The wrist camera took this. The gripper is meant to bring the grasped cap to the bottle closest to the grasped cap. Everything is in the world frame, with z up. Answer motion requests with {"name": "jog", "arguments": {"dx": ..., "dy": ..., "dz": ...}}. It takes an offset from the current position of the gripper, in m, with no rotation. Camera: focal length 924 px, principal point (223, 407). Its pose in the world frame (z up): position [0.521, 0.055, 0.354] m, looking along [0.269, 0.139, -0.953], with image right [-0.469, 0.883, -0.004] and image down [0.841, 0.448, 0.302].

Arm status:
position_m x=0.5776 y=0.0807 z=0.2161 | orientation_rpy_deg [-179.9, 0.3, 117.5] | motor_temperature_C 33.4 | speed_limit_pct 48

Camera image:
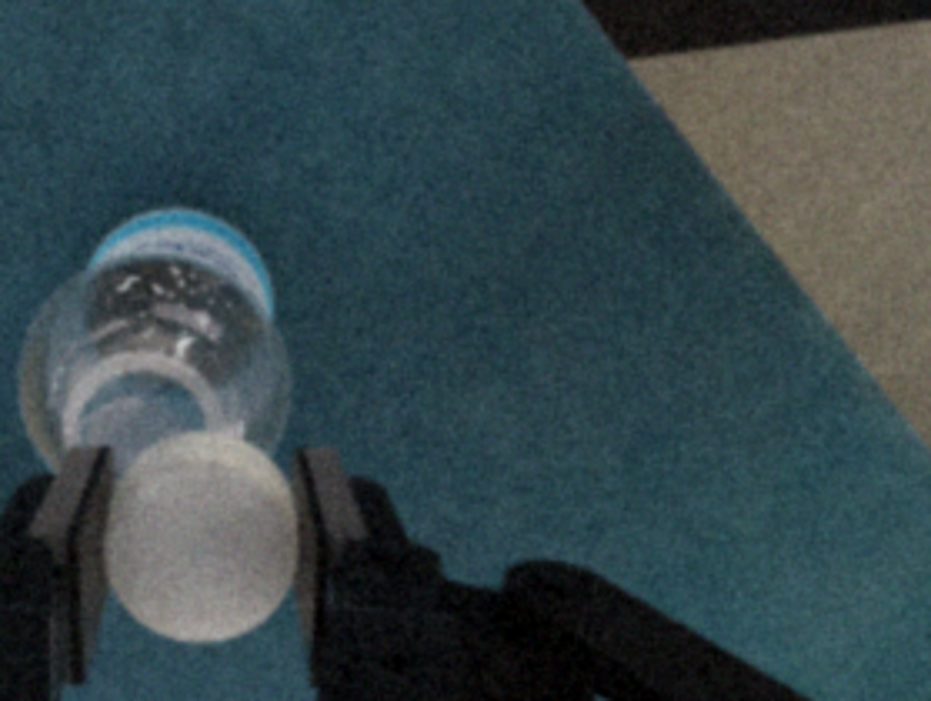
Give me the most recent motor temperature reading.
33.4 C
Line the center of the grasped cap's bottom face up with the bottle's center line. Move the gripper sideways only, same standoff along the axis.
{"name": "jog", "arguments": {"dx": 0.0001, "dy": -0.0135, "dz": 0.0000}}
